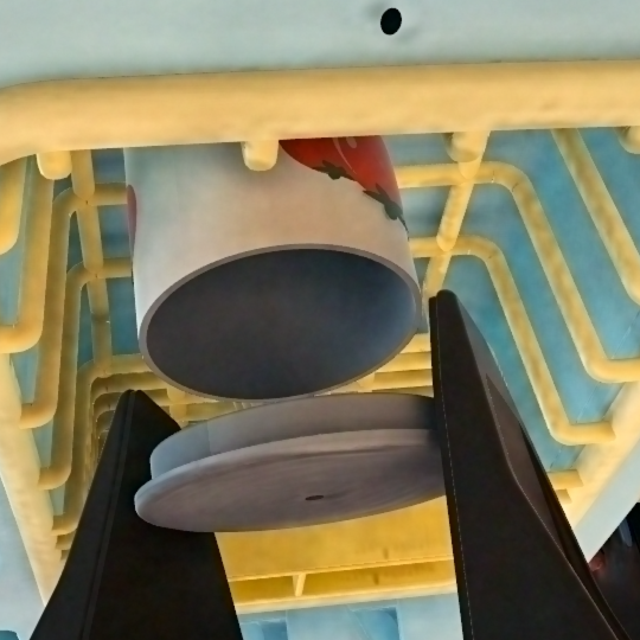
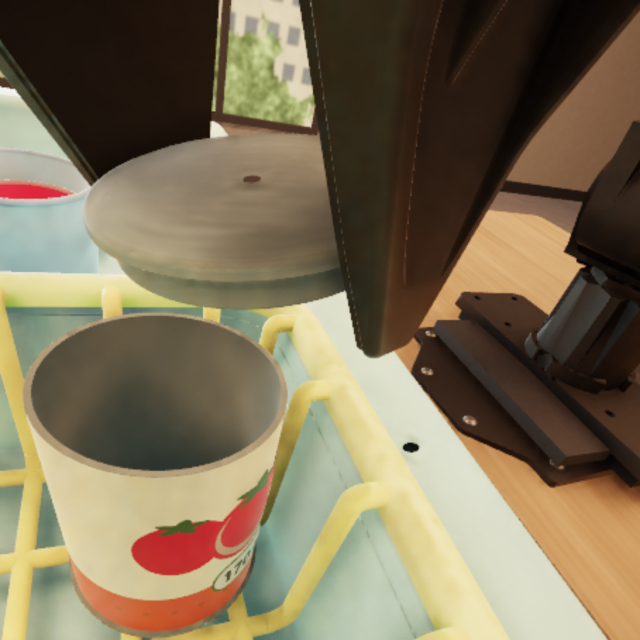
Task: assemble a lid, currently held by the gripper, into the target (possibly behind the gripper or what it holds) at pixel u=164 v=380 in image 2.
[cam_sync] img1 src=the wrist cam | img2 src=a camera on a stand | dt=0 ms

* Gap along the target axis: 26.8 mm
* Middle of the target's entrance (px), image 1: (281, 330)
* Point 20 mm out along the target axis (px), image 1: (300, 443)

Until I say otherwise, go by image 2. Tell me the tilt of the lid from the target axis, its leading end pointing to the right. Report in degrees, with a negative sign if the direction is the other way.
12.5

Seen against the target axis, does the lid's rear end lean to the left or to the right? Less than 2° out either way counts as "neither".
Left
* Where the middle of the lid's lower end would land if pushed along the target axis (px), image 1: (279, 278)
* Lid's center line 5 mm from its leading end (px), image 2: (254, 197)
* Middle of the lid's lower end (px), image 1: (306, 441)
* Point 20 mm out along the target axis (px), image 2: (164, 275)

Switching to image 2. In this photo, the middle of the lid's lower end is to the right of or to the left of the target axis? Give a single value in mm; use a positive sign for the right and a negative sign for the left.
13.0

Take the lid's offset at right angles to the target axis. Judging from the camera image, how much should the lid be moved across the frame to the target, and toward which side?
13.0 mm toward the left
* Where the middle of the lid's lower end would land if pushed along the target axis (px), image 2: (237, 373)
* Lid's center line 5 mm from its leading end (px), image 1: (311, 478)

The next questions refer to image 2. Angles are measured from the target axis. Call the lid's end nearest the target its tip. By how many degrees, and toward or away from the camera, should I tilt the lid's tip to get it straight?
3.5 degrees, toward the camera.

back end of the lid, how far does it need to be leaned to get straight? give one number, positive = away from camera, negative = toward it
+3.5°
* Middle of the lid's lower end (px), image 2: (257, 232)

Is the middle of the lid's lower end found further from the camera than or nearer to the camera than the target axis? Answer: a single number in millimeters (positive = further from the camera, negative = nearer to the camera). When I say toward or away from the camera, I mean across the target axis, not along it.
3.9

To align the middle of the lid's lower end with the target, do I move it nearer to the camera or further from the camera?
Nearer
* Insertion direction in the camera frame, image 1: [-0.13, -0.84, 0.53]

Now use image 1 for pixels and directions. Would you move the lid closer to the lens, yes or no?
No

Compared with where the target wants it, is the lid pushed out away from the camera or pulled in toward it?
Pulled in
